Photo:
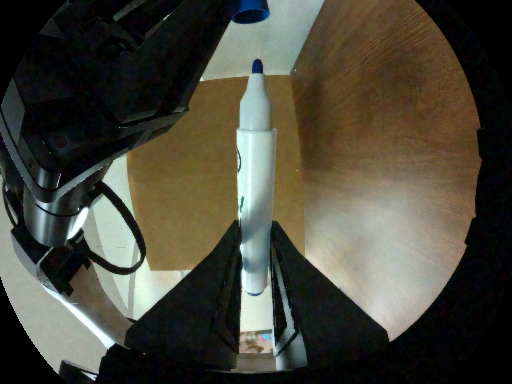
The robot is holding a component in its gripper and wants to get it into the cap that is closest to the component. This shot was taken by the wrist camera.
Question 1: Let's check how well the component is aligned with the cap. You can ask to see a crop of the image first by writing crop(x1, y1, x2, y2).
crop(200, 0, 360, 160)
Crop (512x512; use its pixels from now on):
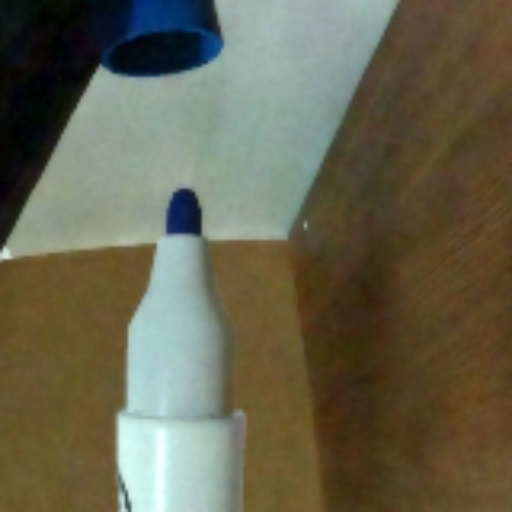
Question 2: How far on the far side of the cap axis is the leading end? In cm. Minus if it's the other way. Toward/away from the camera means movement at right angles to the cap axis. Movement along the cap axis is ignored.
-0.4
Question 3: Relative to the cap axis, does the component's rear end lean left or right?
left
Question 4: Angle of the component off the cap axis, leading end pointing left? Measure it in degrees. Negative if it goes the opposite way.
-9
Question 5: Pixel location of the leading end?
(184, 187)
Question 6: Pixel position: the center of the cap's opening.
(162, 53)
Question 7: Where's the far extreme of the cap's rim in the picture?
(165, 73)
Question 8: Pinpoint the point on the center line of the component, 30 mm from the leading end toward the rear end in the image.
(180, 430)
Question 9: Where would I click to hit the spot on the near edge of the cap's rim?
(157, 31)
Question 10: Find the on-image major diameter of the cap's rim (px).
109 px
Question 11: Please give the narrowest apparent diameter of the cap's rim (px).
43 px
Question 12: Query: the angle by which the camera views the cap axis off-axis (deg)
63°
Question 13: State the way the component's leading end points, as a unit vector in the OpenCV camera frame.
[0.01, -0.89, -0.45]
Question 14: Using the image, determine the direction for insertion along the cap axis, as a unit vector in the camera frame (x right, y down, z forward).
[-0.15, -0.88, -0.45]
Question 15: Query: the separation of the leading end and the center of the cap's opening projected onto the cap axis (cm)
2.1 cm
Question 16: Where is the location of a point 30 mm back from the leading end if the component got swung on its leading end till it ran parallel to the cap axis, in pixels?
(220, 428)
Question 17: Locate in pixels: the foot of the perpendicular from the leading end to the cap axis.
(187, 193)
